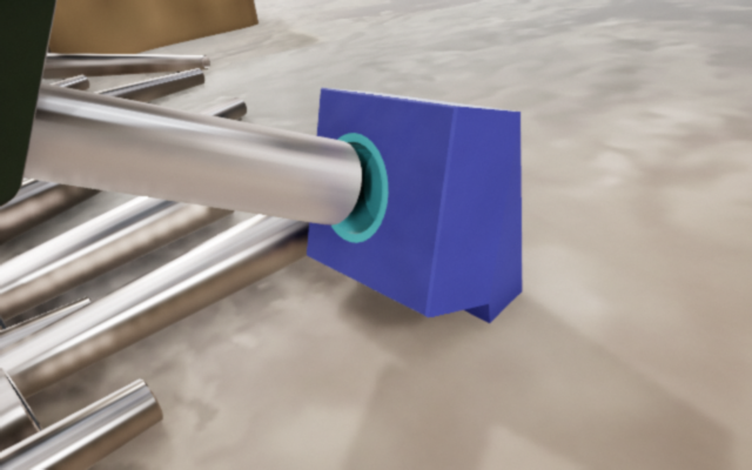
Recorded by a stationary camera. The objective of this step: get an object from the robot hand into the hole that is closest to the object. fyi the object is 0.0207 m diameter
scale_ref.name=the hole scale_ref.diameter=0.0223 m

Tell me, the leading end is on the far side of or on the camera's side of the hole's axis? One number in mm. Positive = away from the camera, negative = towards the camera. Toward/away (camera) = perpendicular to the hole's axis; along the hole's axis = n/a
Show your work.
Leading end at (334, 183), hole at (352, 188)
Gap along the axis ≈ 2.7 mm
Pushed straight in, it lands at (343, 182)
Its miss has a component of 8.6 px away from the camera
Scale that way ≈ 2.48 px/mm
Offset = 8.6 / 2.48 = 3.5 mm
=> 3.5
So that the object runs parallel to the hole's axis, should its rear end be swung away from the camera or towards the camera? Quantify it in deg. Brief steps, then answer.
If it were straight, the object would be seen about 54° from end-on
It's seen about 52° from end-on
Its rear end leans 54 - 52 = 2° towards the camera, so its leading end points away from the camera
=> away, 2 deg
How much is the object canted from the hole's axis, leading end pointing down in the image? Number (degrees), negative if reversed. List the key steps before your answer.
Leading end at (334, 183)
50 mm back along its center line: (128, 147)
If it were straight, that would be at (123, 188)
The difference has a component of 41.0 px up in the image
At about 5.31 px/mm, that's 41.0 / 5.31 = 7.7 mm
Its rear end leans asin(7.7 / 50) = 9° that way, so its leading end points down in the image
=> 9
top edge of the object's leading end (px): (338, 140)
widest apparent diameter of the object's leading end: 85 px
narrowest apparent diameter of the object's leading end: 53 px
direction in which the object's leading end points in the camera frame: [0.73, 0.08, 0.68]
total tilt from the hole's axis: 9 deg
